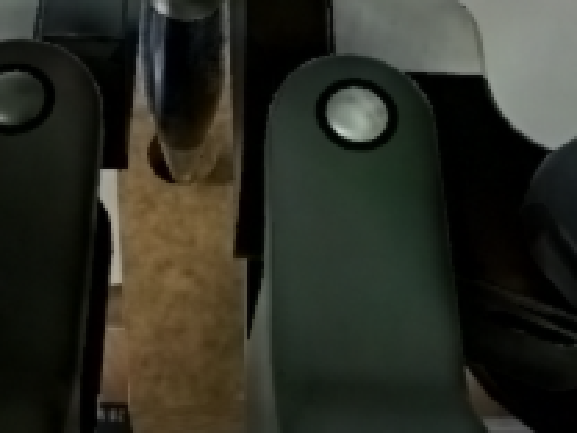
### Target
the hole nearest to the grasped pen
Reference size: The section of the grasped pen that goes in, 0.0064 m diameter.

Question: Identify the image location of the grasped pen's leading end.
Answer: [182, 177]

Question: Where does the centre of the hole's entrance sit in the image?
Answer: [182, 153]

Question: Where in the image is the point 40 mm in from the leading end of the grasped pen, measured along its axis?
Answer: [183, 38]

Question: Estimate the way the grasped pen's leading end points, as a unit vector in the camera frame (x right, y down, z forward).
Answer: [-0.03, 0.56, 0.82]

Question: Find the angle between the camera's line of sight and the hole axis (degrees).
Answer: 28.0°

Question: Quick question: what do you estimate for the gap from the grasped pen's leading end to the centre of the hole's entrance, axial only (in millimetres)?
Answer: 5 mm

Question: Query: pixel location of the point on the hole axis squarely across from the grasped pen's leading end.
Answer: [182, 138]

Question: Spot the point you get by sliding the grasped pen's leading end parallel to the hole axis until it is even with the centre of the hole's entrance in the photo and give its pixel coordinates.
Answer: [183, 191]

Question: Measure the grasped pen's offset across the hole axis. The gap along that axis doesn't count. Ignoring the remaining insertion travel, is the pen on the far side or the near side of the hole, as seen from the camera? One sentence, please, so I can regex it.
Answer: It is on the near side.

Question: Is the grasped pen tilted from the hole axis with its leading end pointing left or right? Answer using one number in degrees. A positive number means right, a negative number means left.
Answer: -1.0

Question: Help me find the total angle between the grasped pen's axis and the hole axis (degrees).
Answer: 1.0°

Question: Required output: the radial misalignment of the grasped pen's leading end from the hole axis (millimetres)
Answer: 7 mm
